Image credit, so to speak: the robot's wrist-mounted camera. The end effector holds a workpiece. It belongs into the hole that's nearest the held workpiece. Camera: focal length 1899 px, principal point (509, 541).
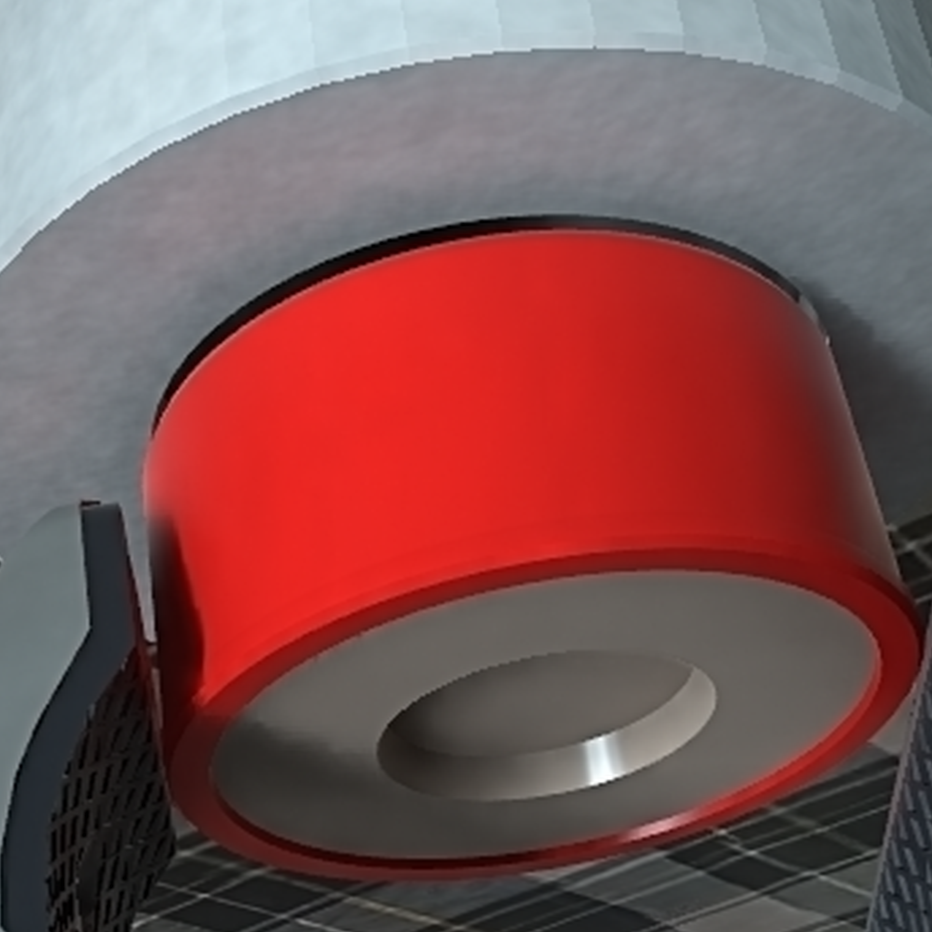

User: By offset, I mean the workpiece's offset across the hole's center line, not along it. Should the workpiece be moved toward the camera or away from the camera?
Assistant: away from the camera
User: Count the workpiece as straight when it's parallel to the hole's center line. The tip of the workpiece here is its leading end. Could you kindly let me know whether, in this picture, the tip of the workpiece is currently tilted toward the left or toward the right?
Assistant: The tip is tilted toward the left.
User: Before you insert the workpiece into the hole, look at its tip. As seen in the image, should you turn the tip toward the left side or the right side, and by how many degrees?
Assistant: The right side, 2 degrees
